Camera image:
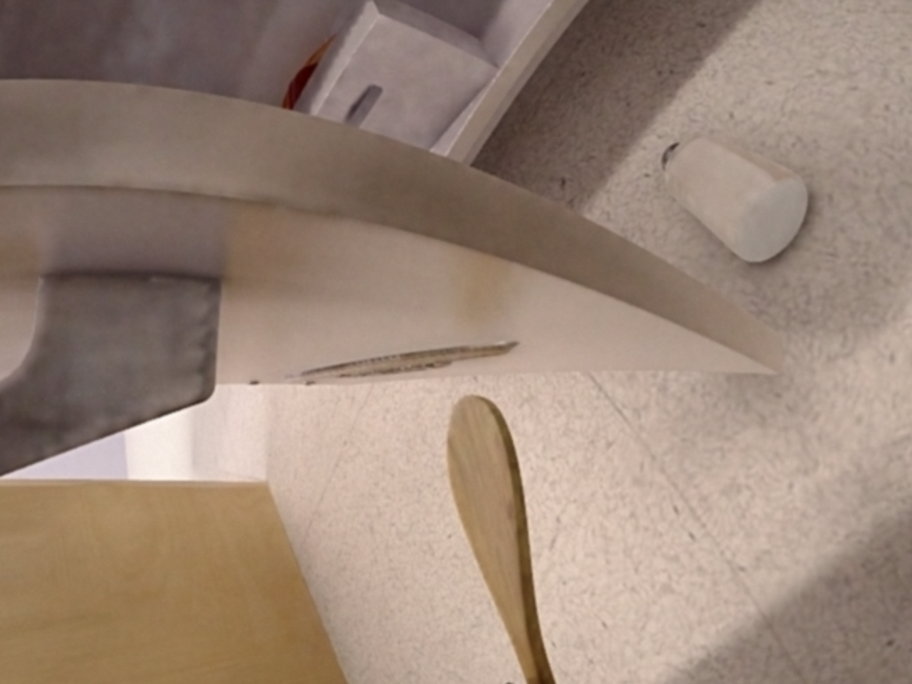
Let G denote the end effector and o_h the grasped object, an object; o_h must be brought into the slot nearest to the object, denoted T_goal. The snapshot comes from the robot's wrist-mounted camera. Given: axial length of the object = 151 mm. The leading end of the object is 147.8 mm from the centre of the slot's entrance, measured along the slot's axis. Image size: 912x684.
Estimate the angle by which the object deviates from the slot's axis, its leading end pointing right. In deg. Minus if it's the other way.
1
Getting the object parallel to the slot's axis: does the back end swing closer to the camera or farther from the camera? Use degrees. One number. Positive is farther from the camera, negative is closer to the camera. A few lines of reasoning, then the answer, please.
If it were straight, the object would be seen about 67° from end-on
It's seen about 46° from end-on
Its back end leans 67 - 46 = 21° closer to the camera, so its leading end points farther from the camera
Answer: 21
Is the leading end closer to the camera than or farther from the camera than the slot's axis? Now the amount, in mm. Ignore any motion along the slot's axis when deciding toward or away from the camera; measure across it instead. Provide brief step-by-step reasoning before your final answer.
Leading end at x=462, y=405, slot at x=357, y=112
Gap along the axis ≈ 147.8 mm
Pushed straight in, it lands at x=376, y=134
Its miss has a component of 26.8 px farther from the camera
Scale that way ≈ 1.67 px/mm
Offset = 26.8 / 1.67 = 16.0 mm
Answer: Farther, 16.0 mm
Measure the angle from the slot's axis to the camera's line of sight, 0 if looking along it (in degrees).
33°
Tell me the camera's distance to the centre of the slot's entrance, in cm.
25.5 cm
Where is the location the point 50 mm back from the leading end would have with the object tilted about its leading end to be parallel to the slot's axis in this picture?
x=510, y=555
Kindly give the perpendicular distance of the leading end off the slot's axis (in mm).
16.8 mm
